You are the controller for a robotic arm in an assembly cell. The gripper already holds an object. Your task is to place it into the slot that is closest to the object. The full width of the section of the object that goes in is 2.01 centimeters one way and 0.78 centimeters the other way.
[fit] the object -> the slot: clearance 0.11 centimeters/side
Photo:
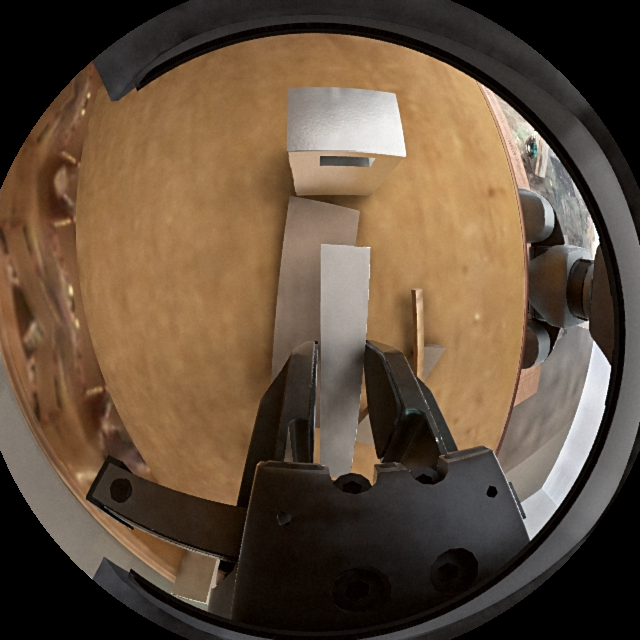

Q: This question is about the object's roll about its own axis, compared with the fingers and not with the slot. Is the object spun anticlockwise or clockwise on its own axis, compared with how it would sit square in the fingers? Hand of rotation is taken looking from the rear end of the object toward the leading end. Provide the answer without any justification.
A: anticlockwise

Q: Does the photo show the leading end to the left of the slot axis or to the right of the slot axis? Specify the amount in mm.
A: left, 1.8 mm

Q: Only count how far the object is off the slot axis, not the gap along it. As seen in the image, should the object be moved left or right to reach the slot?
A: Right

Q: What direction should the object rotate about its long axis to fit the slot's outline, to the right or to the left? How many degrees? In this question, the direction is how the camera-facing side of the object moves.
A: right, 11 degrees

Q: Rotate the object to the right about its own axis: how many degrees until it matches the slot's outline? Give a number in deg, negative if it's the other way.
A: 11

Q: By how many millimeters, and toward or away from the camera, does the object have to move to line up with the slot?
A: 4.2 mm toward the camera.

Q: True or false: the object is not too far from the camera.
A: False

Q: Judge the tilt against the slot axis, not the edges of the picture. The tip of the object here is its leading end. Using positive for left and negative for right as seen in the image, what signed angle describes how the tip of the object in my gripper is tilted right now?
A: -3°

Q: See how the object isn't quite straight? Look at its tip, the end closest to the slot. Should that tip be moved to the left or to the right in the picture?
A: Left

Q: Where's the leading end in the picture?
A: (346, 245)

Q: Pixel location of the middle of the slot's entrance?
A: (346, 161)

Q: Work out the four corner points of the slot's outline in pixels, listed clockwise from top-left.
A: (320, 156), (375, 158), (369, 167), (319, 165)

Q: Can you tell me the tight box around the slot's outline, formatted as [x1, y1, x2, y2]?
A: [319, 156, 375, 167]

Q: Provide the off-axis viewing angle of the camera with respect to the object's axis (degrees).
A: 85 degrees

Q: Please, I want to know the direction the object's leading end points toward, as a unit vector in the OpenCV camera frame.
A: [0.02, -0.97, -0.23]

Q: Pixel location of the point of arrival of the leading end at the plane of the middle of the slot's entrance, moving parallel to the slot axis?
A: (342, 165)

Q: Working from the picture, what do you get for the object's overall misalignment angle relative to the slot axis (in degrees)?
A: 3 degrees
